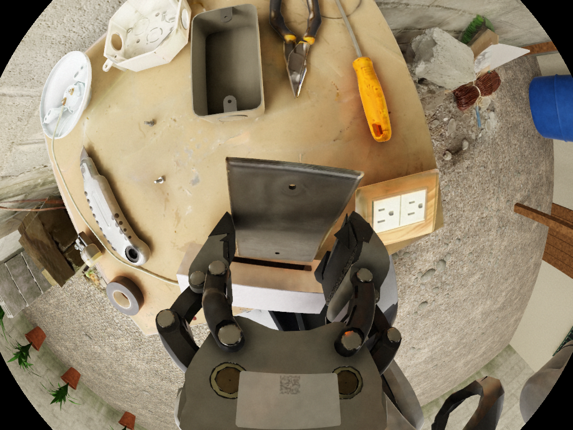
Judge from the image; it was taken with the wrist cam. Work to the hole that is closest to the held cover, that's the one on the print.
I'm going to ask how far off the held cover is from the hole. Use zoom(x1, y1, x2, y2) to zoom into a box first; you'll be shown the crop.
zoom(150, 60, 380, 290)
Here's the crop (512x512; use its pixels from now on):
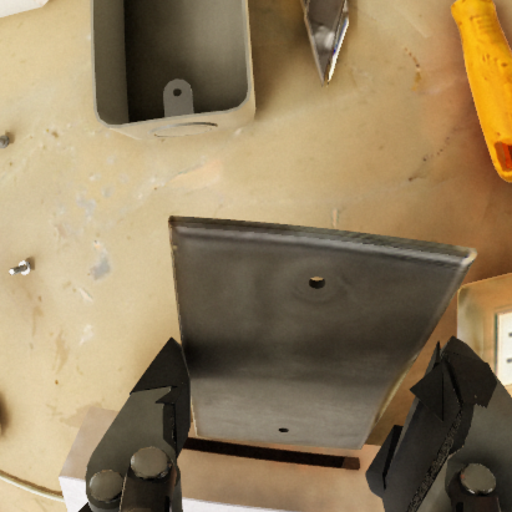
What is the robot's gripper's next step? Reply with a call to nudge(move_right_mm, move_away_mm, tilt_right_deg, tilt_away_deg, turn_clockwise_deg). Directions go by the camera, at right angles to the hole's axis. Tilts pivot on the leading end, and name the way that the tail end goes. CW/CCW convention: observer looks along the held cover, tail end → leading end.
nudge(-6.0, 0.4, 0, 22, 1)
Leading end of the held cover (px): (279, 442)
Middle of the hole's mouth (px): (261, 453)
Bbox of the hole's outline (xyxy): [175, 436, 346, 468]
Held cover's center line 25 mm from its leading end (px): (286, 414)
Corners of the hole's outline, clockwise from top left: (178, 436), (344, 457), (346, 468), (175, 446)
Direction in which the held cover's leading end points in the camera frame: [-0.14, 0.56, 0.82]
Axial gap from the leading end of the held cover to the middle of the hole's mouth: 8.6 mm
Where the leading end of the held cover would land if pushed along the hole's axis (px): (276, 456)
